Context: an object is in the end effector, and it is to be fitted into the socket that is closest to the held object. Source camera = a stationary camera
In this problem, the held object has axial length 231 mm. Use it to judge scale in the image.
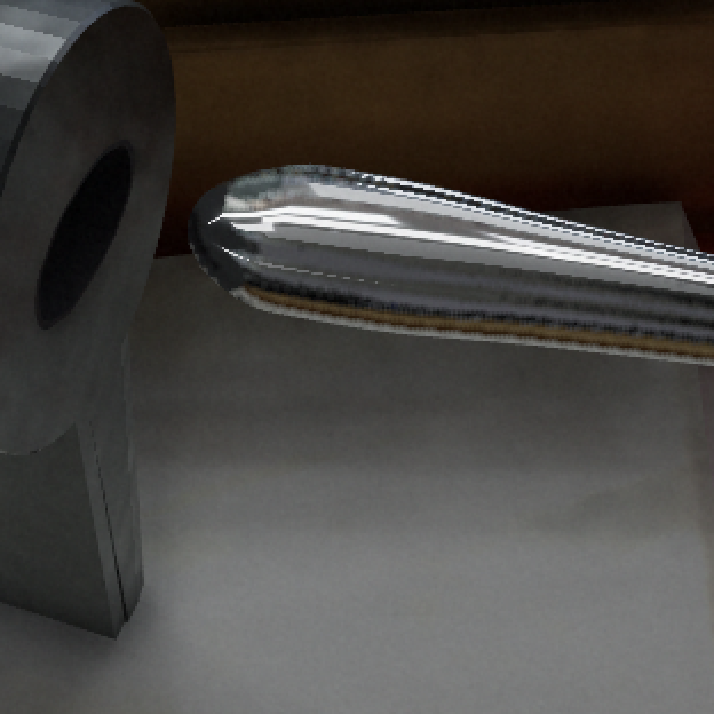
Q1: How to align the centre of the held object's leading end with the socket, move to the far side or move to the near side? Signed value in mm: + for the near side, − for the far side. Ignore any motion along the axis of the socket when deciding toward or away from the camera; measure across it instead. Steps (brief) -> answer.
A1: Leading end at (192, 218), socket at (86, 231)
Gap along the axis ≈ 12.2 mm
Pushed straight in, it lands at (97, 193)
Its miss has a component of 0.9 px to the far side
Scale that way ≈ 2.93 px/mm
Offset = 0.9 / 2.93 = 0.3 mm
Final answer: 0.3

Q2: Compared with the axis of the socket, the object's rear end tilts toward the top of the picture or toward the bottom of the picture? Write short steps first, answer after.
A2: Leading end at (192, 218)
50 mm back along its center line: (612, 299)
If it were straight, that would be at (609, 326)
The difference has a component of 26.6 px toward the top of the picture
At about 9.11 px/mm, that's 26.6 / 9.11 = 2.9 mm
Its rear end leans asin(2.9 / 50) = 3° that way, so its leading end points toward the bottom of the picture
Final answer: Up

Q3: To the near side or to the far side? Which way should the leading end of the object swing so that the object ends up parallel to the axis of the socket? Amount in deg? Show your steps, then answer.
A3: If it were straight, the object would be seen about 73° from end-on
It's seen about 69° from end-on
Its rear end leans 73 - 69 = 4° to the near side, so its leading end points to the far side
Final answer: 4° to the near side
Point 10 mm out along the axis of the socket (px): (163, 252)
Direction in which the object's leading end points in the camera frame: [-0.93, -0.19, 0.32]
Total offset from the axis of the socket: 4.7 mm
